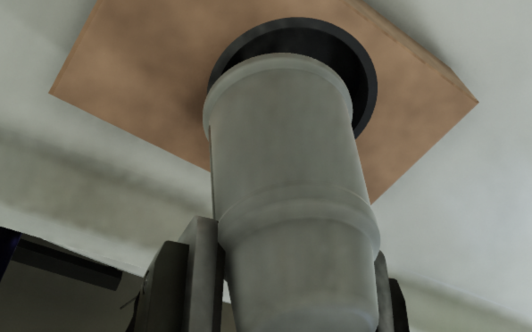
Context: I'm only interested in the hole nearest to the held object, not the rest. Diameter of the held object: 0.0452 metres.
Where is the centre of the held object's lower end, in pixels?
(277, 114)

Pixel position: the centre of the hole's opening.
(293, 100)

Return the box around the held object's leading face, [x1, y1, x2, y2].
[202, 51, 350, 166]

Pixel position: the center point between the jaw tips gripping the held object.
(281, 239)

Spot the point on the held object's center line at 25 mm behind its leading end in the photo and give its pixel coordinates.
(286, 174)

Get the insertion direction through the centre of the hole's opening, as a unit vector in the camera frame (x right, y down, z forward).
[-0.09, -0.59, 0.80]

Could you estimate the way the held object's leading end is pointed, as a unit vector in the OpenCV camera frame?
[-0.09, -0.69, 0.72]

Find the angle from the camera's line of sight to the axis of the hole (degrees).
31

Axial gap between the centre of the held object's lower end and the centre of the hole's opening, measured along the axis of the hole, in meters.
0.0078 m

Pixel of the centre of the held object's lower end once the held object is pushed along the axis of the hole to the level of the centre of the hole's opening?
(275, 102)

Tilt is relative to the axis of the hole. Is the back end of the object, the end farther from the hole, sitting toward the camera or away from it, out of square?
Away from it

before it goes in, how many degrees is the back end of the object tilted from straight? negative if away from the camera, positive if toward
-8°

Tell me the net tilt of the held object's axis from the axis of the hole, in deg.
8
